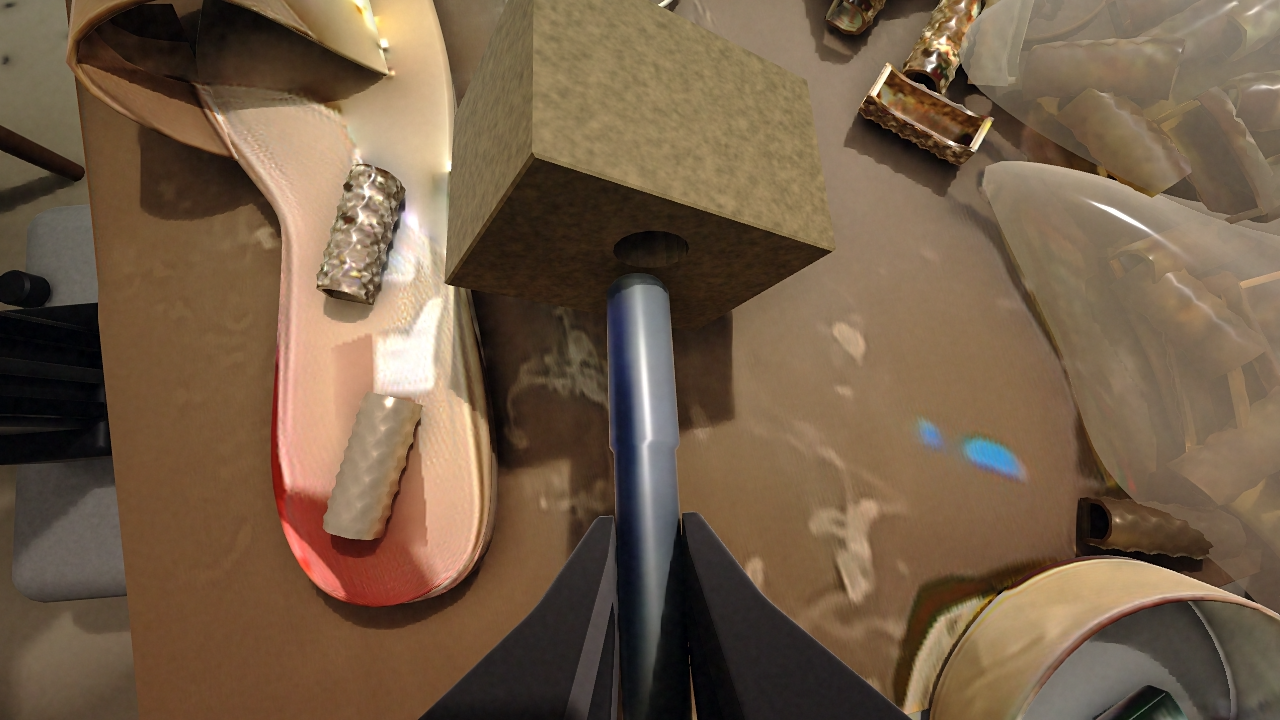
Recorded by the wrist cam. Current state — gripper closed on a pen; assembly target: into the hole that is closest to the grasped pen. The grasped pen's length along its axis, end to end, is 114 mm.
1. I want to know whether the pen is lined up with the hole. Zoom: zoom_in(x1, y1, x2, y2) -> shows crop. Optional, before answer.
zoom_in(540, 180, 900, 540)
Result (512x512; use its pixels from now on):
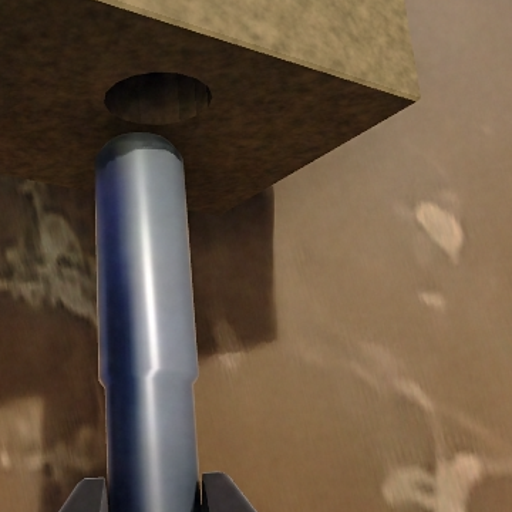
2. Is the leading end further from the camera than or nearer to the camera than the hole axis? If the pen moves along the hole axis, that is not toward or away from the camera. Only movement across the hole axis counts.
further
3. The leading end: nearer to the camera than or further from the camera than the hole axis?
further
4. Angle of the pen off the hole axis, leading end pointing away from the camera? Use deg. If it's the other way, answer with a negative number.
1.1
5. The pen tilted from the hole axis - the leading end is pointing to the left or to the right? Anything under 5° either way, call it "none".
none
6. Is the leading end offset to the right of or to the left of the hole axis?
left
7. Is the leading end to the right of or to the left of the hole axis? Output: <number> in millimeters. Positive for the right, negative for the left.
-3.2
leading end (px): [138, 147]
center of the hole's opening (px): [158, 99]
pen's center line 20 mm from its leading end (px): [144, 276]
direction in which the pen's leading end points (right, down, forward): [-0.04, -0.94, 0.34]
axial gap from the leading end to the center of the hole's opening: 2.6 mm
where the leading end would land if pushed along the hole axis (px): [137, 131]
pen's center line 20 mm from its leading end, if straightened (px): [145, 277]
